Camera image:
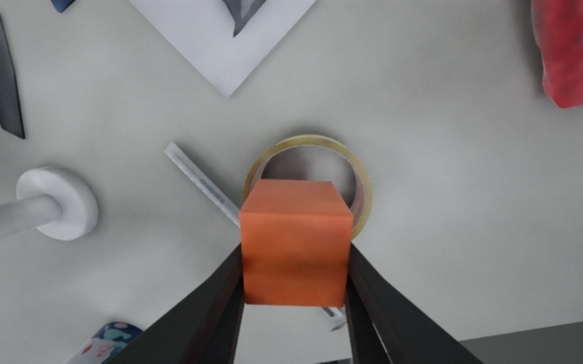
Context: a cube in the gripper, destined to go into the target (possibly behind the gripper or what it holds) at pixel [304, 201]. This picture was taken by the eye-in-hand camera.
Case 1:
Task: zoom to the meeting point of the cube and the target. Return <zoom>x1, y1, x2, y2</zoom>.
<zoom>210, 70, 460, 320</zoom>
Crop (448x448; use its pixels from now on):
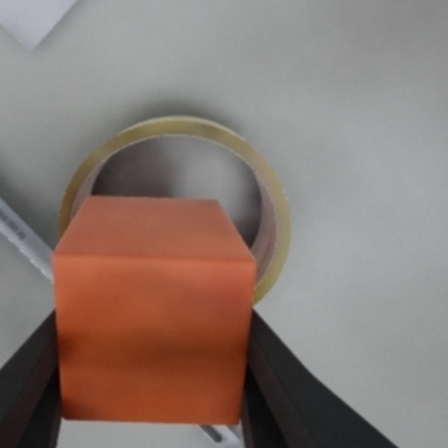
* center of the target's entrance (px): (169, 235)
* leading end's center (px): (150, 260)
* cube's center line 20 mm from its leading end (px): (150, 288)
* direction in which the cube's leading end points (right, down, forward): [0.02, -0.29, 0.96]
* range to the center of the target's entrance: 14.2 cm
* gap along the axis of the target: 4 mm
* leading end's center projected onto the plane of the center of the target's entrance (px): (151, 256)
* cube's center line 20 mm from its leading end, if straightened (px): (143, 287)
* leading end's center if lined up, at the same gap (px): (168, 238)

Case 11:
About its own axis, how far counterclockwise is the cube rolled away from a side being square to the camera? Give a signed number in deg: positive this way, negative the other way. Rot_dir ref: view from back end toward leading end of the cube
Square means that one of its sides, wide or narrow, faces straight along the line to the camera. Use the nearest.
-0.2

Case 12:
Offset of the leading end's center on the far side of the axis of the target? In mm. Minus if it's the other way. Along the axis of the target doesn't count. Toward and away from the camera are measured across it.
10

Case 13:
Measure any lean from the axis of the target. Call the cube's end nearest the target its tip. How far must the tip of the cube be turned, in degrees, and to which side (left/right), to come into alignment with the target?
5.8 degrees, right

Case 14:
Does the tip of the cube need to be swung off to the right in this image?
Yes.
